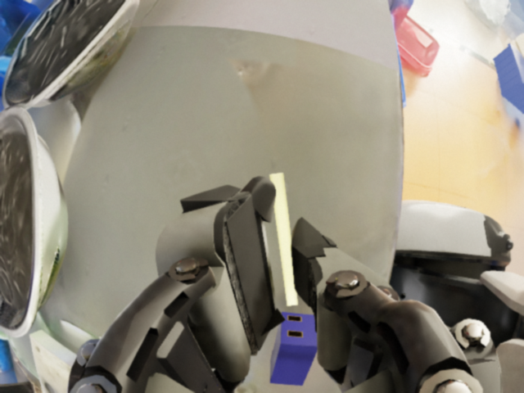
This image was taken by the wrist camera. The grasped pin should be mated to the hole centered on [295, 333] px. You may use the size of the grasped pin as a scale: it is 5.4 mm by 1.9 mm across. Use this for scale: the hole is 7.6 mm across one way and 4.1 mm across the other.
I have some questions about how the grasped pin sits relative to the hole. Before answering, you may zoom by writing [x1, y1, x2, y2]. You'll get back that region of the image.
[220, 240, 330, 350]
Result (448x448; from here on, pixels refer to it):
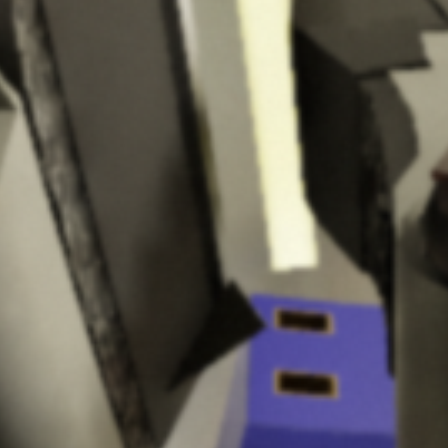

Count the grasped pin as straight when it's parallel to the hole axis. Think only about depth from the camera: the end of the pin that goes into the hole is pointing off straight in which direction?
Away from the camera

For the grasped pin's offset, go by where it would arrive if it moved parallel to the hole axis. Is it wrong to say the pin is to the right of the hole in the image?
Yes

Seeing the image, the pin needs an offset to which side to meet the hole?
The right

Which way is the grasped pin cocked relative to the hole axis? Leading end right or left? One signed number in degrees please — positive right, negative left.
+14

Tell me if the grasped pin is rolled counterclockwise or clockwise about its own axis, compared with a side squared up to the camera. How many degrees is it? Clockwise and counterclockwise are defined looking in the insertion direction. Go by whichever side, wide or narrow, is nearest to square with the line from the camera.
Hard to tell from this view: somewhere between 15° clockwise and 16° counterclockwise. A closer look or another angle would help.

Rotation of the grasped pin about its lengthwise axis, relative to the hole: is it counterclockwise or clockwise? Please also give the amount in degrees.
Can't tell exactly from this view: somewhere between 3° clockwise and 27° counterclockwise. I'd look again from closer, or from another side.
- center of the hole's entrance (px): [305, 384]
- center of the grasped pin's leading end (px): [294, 262]
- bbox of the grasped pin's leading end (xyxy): [272, 255, 316, 269]
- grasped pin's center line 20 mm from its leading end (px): [280, 135]
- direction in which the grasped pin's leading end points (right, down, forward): [0.15, 0.95, 0.28]
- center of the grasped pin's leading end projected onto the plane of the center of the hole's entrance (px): [265, 381]
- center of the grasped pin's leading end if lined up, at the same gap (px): [338, 265]
